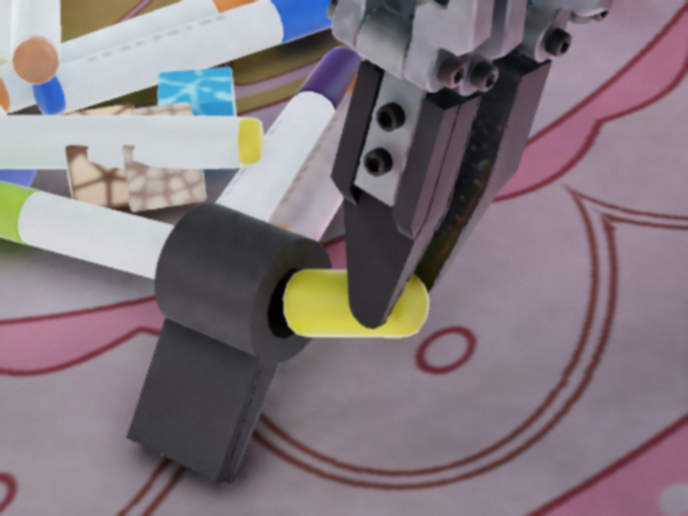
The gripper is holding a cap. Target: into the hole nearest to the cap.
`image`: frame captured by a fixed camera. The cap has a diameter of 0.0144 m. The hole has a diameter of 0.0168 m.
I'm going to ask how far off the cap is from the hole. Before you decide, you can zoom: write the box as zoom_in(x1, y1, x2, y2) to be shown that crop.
zoom_in(210, 190, 480, 460)
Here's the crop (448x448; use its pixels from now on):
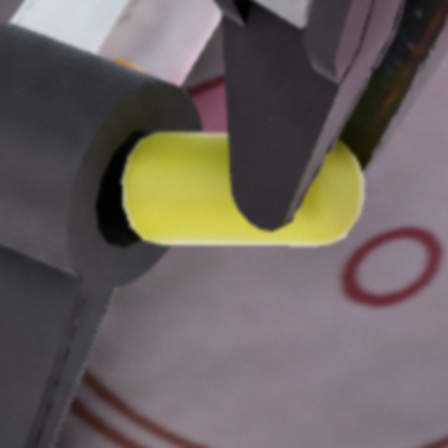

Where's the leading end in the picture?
[157, 188]

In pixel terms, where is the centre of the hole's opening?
[137, 186]

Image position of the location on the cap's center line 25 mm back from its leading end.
[313, 189]

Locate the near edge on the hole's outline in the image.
[103, 173]

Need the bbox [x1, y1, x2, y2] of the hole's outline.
[96, 125, 177, 247]

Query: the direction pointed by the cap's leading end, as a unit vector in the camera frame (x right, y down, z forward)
[-0.79, 0.01, 0.62]

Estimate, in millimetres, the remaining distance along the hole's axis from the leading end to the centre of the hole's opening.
5.9 mm

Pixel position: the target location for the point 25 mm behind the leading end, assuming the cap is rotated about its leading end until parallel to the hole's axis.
[312, 250]

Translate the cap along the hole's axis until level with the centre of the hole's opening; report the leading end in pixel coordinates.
[121, 174]

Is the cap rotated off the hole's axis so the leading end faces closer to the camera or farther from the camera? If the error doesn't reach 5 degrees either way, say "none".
farther

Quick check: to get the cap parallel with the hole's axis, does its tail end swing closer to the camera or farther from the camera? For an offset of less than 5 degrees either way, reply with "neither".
farther

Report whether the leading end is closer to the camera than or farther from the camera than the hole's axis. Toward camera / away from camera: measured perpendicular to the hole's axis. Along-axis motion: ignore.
closer

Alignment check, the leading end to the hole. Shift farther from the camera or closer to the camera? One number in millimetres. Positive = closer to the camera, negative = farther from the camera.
-4.4

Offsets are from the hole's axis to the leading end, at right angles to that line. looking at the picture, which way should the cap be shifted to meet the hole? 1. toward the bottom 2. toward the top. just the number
1

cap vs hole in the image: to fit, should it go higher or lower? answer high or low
low

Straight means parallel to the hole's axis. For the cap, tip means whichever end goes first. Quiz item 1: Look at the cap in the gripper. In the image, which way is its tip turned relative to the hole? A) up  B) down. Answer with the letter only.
B

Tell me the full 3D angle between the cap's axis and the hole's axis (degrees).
18.0 degrees
